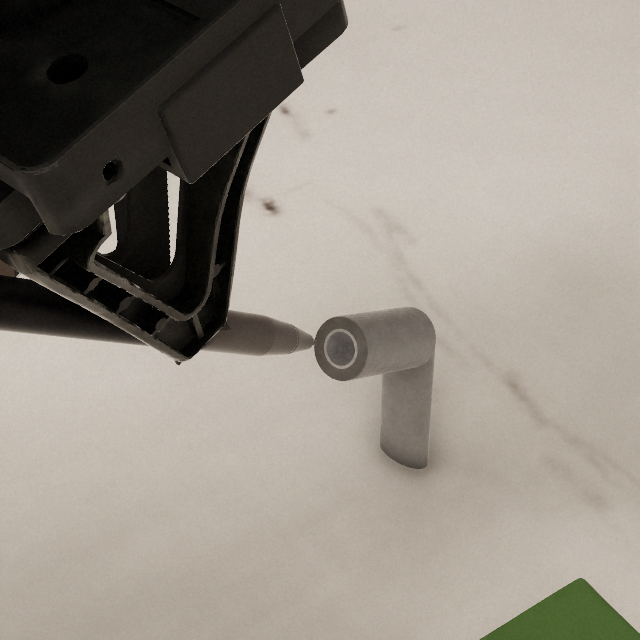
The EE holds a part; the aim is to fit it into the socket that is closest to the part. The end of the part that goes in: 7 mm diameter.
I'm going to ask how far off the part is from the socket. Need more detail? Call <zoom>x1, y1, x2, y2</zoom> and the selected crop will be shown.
<zoom>180, 260, 360, 440</zoom>
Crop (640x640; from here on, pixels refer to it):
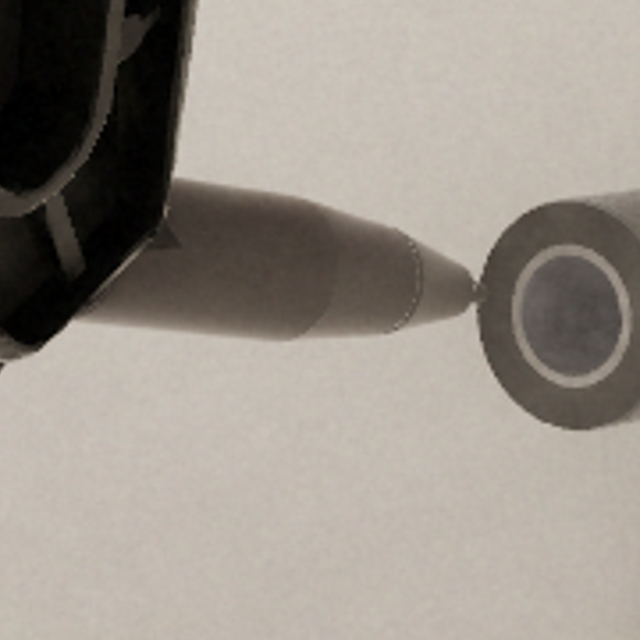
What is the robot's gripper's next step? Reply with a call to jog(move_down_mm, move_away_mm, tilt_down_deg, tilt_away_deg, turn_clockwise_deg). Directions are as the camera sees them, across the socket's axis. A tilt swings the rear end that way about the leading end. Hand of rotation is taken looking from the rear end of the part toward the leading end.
jog(2.3, 1.6, 9, 1, 0)
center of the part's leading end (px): (483, 294)
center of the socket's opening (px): (571, 315)
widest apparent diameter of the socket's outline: 122 px
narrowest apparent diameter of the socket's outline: 100 px
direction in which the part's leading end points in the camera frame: [0.57, 0.09, 0.82]
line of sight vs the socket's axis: 34.3 degrees
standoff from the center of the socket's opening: 12 mm
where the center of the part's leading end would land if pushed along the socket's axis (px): (584, 278)
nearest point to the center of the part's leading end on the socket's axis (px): (469, 332)
